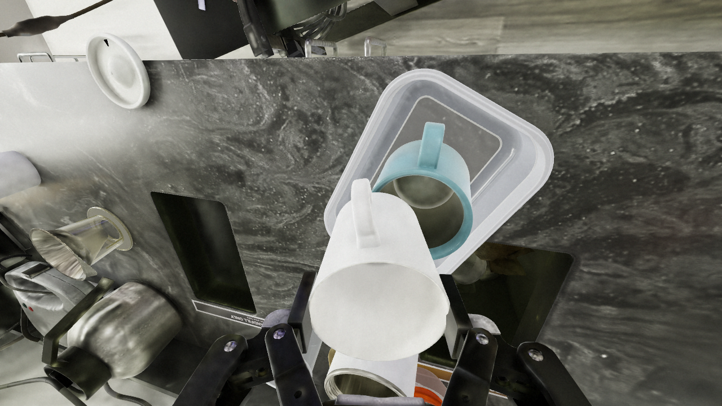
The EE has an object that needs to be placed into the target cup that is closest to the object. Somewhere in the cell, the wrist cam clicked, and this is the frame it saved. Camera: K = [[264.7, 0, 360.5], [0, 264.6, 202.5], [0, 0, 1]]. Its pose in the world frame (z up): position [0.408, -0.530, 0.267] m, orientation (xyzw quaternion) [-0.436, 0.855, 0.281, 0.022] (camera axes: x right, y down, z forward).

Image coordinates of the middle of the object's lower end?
(376, 229)

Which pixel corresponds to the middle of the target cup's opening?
(415, 219)

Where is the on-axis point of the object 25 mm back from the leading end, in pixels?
(376, 248)

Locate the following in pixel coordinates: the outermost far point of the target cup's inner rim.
(402, 255)

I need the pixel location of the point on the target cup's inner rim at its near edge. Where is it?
(431, 176)

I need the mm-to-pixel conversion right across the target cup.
1.3

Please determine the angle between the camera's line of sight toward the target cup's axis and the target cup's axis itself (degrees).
32

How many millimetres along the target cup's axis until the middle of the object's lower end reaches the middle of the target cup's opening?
8.7 mm

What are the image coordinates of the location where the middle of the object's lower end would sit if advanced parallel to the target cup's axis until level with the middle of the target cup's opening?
(379, 223)

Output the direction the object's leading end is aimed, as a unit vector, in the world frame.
[0.13, 0.21, -0.97]

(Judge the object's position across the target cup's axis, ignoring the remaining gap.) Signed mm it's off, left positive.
26.5 mm

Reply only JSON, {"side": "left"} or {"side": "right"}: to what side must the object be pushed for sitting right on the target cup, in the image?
{"side": "right"}

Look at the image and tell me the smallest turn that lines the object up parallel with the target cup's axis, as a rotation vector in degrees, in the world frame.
[-12, 7, 0]

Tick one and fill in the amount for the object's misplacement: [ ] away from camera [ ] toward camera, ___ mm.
Away from camera, 14.5 mm

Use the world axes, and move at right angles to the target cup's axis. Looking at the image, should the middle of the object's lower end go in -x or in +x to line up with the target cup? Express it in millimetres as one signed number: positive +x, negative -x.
-11.7

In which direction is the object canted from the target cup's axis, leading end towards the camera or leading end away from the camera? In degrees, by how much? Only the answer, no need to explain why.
5° away

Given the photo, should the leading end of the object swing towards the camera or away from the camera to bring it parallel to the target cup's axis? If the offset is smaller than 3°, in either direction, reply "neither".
Towards

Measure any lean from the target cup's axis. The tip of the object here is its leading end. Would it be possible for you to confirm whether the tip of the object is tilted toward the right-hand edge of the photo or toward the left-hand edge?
It is tilted toward the left-hand edge.

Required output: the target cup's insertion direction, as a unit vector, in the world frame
[0.00, 0.00, -1.00]

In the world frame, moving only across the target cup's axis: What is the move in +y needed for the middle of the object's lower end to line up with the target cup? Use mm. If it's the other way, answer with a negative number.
-27.9
